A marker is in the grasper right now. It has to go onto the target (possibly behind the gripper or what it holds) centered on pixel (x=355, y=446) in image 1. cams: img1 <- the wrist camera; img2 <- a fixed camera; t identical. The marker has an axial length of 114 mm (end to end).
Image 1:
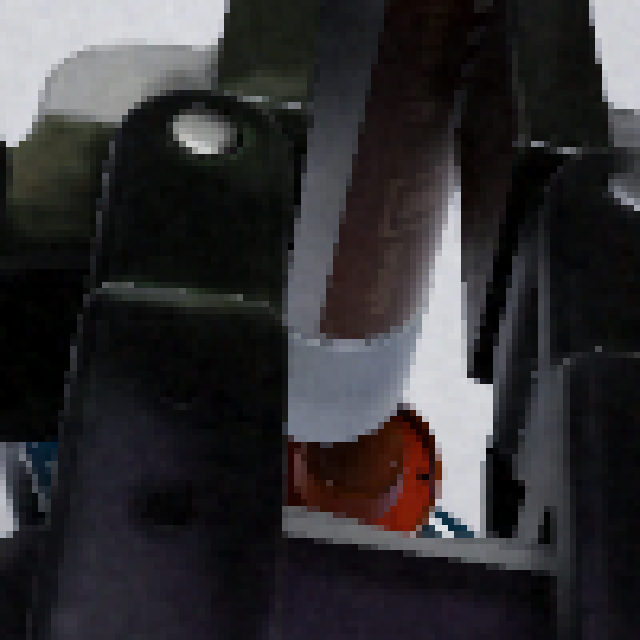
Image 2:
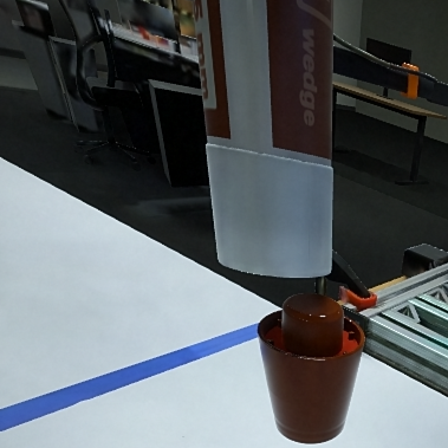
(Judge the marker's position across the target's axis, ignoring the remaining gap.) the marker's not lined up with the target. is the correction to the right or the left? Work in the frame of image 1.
to the right

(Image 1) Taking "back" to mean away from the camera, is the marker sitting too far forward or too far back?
too far back

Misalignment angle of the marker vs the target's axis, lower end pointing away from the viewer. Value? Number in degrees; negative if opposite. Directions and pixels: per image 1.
-11

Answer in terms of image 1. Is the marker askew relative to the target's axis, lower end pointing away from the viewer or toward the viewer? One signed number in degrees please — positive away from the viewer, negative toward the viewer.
-11
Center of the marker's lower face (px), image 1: (317, 365)
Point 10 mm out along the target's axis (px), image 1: (365, 407)
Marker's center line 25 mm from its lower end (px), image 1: (350, 211)
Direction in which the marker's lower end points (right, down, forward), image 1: [-0.08, 0.72, 0.69]
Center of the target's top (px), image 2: (313, 303)
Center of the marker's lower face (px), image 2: (277, 266)
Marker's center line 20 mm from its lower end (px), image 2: (271, 129)
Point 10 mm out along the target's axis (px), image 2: (315, 246)
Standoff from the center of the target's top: 4.0 mm
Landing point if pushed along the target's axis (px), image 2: (278, 287)
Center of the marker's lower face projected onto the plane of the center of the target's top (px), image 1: (314, 381)

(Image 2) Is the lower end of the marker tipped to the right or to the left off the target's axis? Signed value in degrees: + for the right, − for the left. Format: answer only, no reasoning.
1
